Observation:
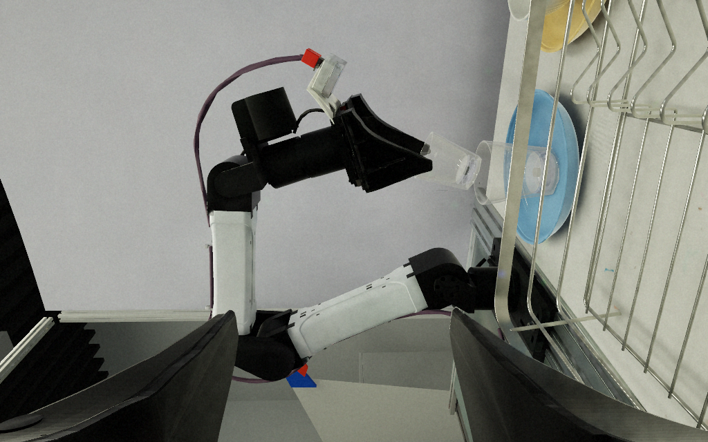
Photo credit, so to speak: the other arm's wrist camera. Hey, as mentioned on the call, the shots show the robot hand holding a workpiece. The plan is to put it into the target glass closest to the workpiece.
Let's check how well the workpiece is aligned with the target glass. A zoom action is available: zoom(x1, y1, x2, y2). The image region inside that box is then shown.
zoom(370, 90, 500, 220)
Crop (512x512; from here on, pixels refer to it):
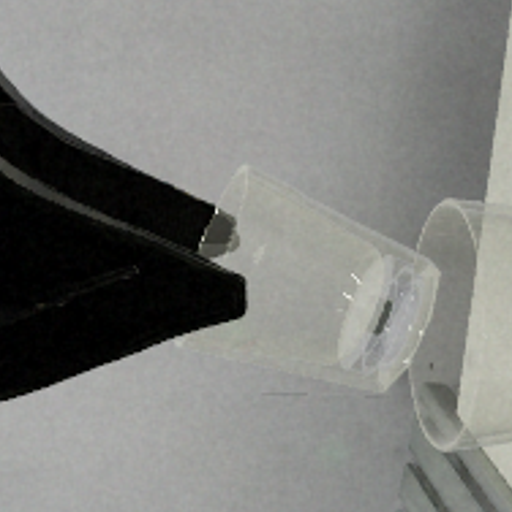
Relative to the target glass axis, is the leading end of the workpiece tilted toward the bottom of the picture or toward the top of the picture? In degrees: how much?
20° down
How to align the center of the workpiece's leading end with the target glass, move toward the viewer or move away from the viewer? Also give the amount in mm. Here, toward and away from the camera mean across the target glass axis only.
Can't tell exactly from this view: probably between 7.0 mm toward and 6.0 mm away. A closer look or another angle would help.
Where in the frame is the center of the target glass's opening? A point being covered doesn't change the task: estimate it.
(443, 325)
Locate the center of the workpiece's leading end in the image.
(408, 326)
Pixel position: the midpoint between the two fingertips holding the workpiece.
(230, 234)
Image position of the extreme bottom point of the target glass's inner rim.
(441, 445)
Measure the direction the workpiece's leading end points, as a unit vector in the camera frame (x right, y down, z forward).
[0.94, 0.33, 0.05]
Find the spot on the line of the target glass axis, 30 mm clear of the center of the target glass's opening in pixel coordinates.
(351, 327)
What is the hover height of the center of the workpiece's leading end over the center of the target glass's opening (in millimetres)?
11.2
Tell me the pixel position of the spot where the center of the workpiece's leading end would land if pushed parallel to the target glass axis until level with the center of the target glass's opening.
(442, 326)
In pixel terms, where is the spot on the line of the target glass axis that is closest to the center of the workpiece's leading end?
(409, 326)
